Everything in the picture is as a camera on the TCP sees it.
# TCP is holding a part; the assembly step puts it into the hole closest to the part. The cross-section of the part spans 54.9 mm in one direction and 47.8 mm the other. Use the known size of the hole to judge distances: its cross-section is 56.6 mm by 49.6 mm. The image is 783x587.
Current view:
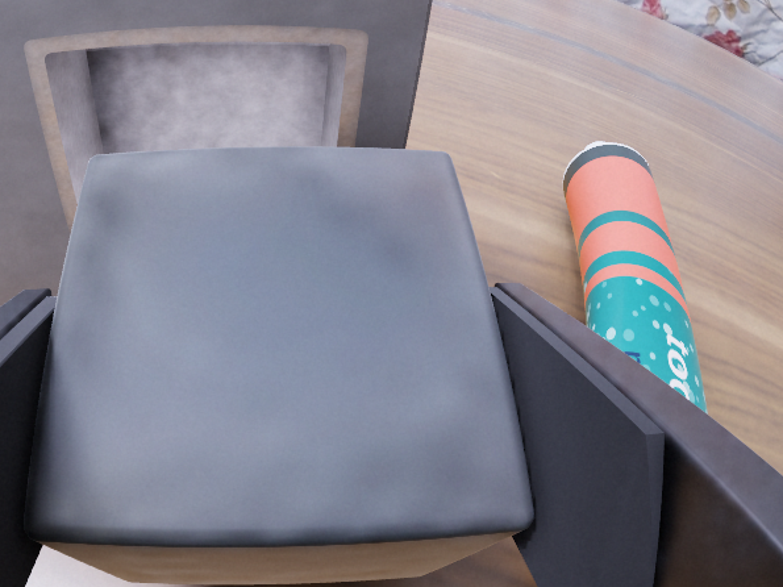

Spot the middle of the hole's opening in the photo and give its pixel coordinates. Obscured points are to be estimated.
(197, 153)
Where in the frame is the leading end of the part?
(270, 243)
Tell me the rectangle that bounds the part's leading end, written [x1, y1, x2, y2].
[87, 147, 451, 316]
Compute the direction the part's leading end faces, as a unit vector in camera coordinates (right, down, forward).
[-0.02, -0.89, 0.46]
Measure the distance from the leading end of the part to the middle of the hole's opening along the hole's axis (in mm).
24
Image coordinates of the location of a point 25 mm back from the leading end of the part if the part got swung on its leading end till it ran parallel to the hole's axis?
(271, 354)
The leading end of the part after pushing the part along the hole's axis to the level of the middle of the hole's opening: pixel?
(269, 169)
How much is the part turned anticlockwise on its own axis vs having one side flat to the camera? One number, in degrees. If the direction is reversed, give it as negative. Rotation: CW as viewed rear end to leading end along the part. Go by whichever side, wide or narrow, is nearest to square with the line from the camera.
-1
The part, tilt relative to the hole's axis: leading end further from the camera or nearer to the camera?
nearer
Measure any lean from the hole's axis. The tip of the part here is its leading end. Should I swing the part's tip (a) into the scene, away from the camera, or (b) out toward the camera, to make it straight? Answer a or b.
a
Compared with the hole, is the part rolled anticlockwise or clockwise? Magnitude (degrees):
1° anticlockwise
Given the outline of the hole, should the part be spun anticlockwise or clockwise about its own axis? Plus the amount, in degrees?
1° clockwise
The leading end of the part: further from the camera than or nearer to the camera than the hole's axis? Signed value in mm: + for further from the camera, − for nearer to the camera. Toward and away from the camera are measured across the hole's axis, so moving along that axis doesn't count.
3
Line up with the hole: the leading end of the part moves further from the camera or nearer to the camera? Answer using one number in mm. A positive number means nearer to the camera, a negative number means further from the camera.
3
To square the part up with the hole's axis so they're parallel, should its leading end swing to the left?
no
